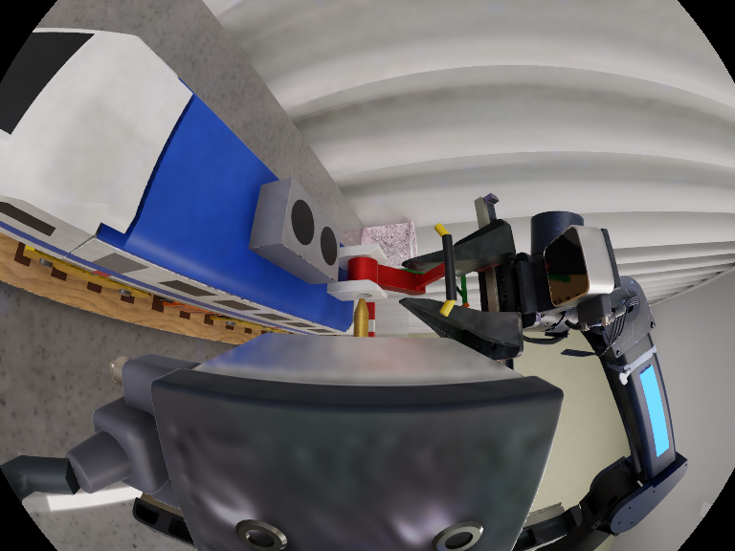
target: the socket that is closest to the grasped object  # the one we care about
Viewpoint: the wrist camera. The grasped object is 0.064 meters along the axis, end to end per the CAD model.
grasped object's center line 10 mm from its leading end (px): x=361, y=316
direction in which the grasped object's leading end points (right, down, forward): [0.03, -0.96, 0.27]
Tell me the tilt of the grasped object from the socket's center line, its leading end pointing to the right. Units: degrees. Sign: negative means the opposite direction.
-1
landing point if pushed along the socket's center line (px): x=362, y=293
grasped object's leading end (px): x=362, y=299
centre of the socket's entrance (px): x=362, y=295
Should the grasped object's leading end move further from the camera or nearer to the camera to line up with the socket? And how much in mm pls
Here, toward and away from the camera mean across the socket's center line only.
Unclear from this view: probably between 0.0 mm and 11.0 mm further. I'd look again from closer, or from another side.
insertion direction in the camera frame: [0.04, -0.95, 0.30]
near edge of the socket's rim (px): x=362, y=293
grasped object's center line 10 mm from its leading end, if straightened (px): x=361, y=316
